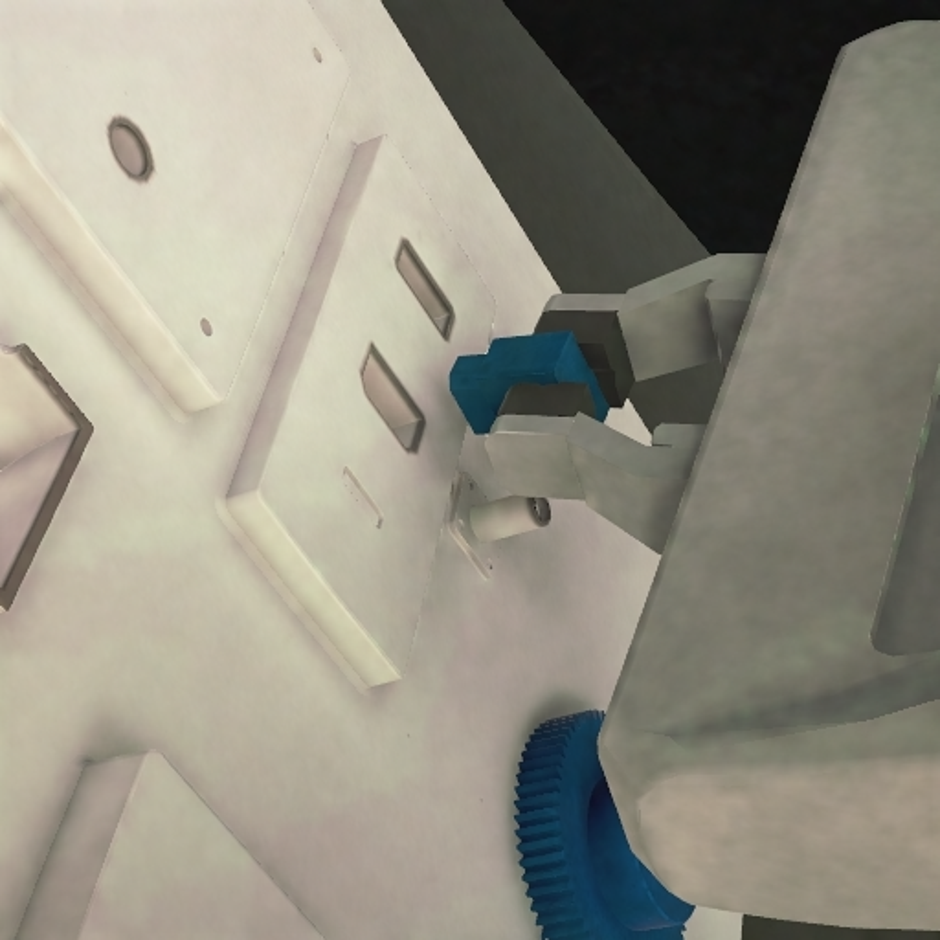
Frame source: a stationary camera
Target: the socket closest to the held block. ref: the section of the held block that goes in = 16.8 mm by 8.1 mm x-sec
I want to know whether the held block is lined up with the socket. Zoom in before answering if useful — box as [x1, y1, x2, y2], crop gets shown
[310, 320, 570, 580]
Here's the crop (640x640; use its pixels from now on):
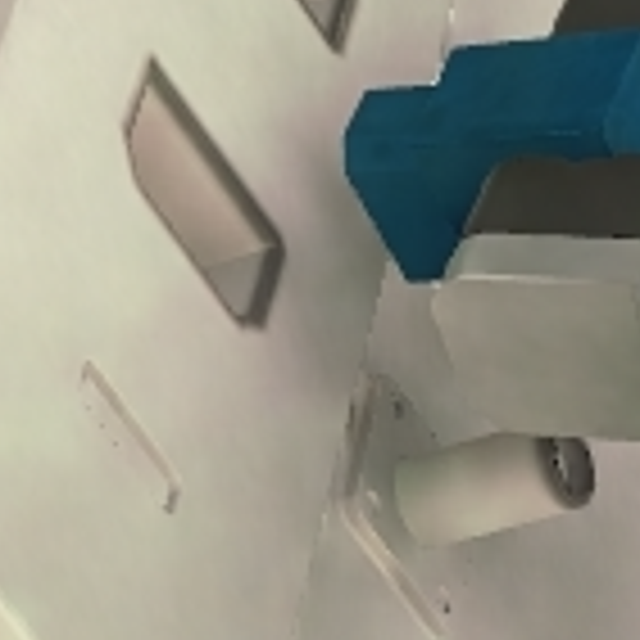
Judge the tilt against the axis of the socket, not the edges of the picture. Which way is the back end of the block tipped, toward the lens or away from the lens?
Toward the lens
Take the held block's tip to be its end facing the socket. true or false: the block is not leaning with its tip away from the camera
false
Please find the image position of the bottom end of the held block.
[390, 195]
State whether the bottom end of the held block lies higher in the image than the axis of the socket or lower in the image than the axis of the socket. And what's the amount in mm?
Lower, 4.2 mm
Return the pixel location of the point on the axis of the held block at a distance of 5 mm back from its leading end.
[443, 190]
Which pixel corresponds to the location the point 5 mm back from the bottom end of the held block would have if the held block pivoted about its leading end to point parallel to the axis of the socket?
[443, 178]
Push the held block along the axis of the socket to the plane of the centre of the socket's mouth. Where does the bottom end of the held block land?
[277, 232]
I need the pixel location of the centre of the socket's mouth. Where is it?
[203, 203]
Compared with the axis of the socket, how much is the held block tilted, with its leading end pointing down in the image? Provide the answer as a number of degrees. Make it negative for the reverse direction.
-11.5
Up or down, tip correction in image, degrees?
Down 11.5°
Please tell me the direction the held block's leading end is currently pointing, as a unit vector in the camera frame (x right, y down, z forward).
[-0.86, 0.06, 0.51]
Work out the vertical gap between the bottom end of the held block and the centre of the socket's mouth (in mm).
10.9 mm
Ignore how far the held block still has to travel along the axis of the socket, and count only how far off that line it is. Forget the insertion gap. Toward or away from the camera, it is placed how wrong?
Too far away from the camera
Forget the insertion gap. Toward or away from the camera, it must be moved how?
Toward the camera
